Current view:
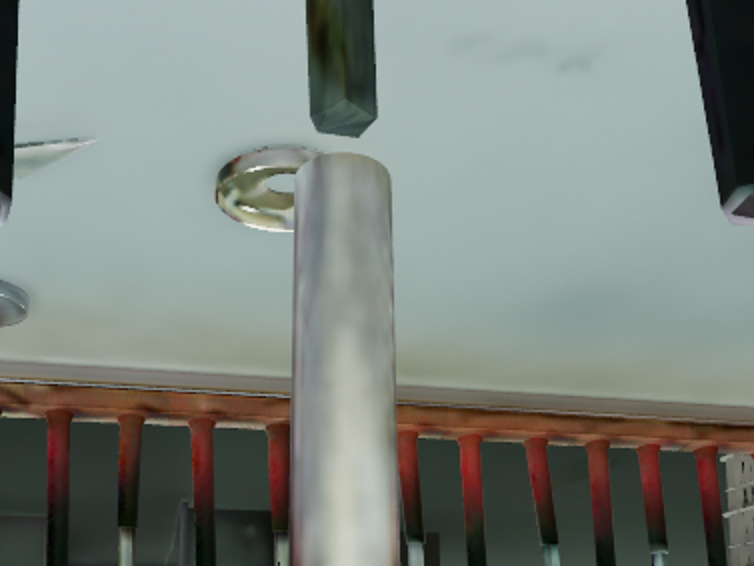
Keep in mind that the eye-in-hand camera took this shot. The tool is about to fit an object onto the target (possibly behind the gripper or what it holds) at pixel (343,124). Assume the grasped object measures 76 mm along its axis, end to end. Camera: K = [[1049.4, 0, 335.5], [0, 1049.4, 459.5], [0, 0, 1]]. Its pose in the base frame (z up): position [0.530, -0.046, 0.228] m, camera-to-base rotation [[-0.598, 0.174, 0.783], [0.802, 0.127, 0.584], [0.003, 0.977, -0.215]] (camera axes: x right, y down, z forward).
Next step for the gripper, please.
Tilt the object's rear end 8° away from the camera, pivoting on its leading end. Shift the object 2.1 mm away from the camera. Then slide it straight on.
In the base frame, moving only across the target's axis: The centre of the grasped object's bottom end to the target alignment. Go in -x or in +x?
+x
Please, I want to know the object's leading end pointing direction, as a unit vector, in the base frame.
[0.11, 0.09, -0.99]
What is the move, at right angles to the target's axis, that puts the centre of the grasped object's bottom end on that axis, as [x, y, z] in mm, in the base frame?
[1.6, 1.4, 0.0]
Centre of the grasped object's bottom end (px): (342, 182)
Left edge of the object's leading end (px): (294, 182)
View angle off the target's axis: 60°
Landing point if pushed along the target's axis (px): (342, 115)
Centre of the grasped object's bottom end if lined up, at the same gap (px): (343, 190)
